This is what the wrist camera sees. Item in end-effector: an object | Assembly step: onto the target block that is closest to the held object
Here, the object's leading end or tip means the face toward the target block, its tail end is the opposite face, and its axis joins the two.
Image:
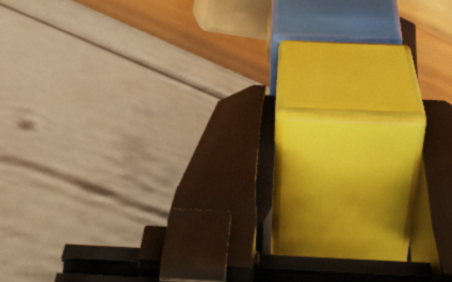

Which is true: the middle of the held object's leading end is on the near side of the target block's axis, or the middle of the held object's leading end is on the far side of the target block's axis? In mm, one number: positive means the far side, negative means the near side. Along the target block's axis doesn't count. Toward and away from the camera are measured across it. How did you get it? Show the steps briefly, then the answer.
Leading end at (335, 152), target block at (328, 136)
Gap along the axis ≈ 5.5 mm
Pushed straight on, it lands at (335, 135)
Its miss has a component of 0.6 px to the near side
Scale that way ≈ 2.96 px/mm
Offset = 0.6 / 2.96 = 0.2 mm
Final answer: -0.2
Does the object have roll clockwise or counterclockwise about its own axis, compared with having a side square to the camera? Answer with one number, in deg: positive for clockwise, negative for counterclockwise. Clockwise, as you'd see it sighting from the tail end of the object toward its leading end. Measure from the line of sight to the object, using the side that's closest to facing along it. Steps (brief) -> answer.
Across its leading end, its midline runs from (275, 150) to (396, 155)
Square to the camera, that would run from (275, 155) to (396, 150)
So it's rolled about 6° clockwise
Final answer: 6
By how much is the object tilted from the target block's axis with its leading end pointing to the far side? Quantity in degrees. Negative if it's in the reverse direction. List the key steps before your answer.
Leading end at (335, 152)
20 mm back along its center line: (338, 209)
If it were straight, that would be at (338, 221)
The difference has a component of 11.0 px to the near side
At about 3.0 px/mm, that's 11.0 / 3.0 = 3.7 mm
Its tail end leans asin(3.7 / 20) = 11° that way, so its leading end points to the far side
Final answer: 11
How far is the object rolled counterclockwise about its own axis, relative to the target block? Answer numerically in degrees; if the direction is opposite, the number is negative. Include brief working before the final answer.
Across its leading end, its midline runs from (275, 150) to (396, 155)
Matched to the target block, that would run from (275, 149) to (396, 155)
So it's rolled about 1° counterclockwise
Final answer: 1
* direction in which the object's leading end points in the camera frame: [0.04, -0.51, 0.86]
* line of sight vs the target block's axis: 46 deg
